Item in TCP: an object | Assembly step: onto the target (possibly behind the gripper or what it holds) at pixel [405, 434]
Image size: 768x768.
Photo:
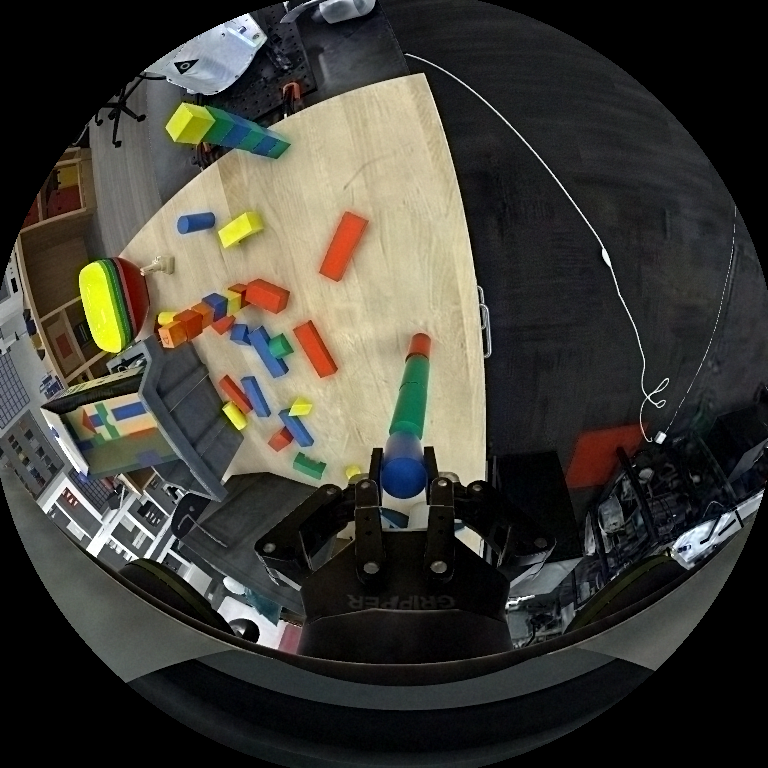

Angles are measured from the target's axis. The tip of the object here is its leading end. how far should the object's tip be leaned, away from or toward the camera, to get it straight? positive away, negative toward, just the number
-27.7°
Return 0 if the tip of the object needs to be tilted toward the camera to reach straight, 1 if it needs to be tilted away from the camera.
0
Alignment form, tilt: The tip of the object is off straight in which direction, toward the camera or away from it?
The tip is off straight by 27.7° away from the camera.
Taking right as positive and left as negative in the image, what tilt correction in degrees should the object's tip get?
4.3°
